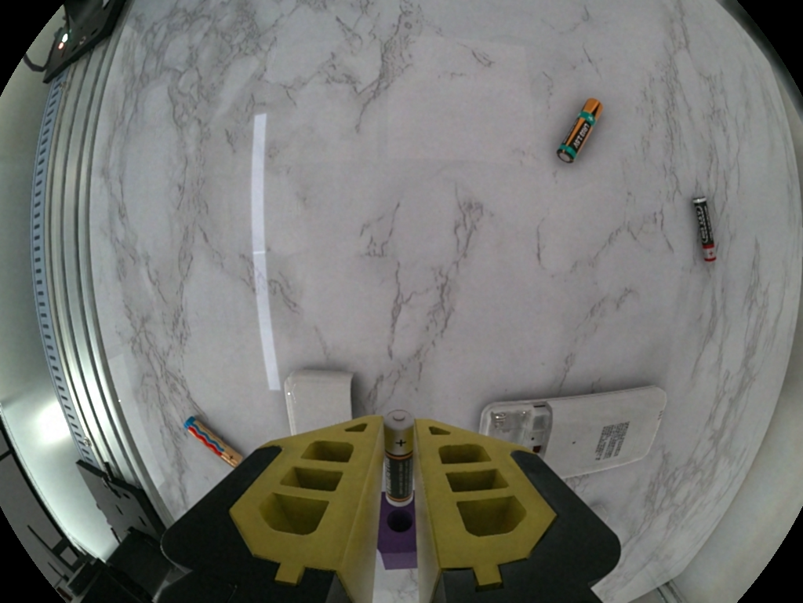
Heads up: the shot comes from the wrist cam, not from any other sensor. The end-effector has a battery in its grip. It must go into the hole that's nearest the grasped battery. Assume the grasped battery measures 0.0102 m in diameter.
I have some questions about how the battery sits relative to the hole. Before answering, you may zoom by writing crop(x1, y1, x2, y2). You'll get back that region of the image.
crop(340, 410, 480, 550)
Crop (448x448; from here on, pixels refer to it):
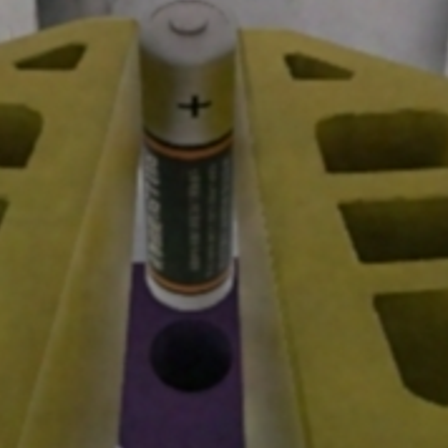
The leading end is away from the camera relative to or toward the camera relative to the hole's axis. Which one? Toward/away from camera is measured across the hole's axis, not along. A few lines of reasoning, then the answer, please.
Leading end at (190,278), hole at (191,355)
Gap along the axis ≈ 21.1 mm
Pushed straight in, it lands at (190,332)
Its miss has a component of 22.1 px away from the camera
Scale that way ≈ 6.42 px/mm
Offset = 22.1 / 6.42 = 3.4 mm
Answer: Away
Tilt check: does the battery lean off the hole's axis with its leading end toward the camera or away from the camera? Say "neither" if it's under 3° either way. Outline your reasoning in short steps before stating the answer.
Leading end at (190,278)
30 mm back along its center line: (189,121)
If it were straight, that would be at (189,166)
The difference has a component of 47.3 px away from the camera
At about 8.4 px/mm, that's 47.3 / 8.4 = 5.6 mm
Its back end leans asin(5.6 / 30) = 11° that way, so its leading end points toward the camera
Answer: Toward
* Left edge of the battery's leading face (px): (147,278)
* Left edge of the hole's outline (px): (148,354)
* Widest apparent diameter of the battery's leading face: 85 px
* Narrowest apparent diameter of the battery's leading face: 66 px
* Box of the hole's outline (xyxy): [148, 318, 233, 392]
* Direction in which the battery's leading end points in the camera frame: [0.00, 0.93, 0.36]
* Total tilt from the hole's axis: 11°
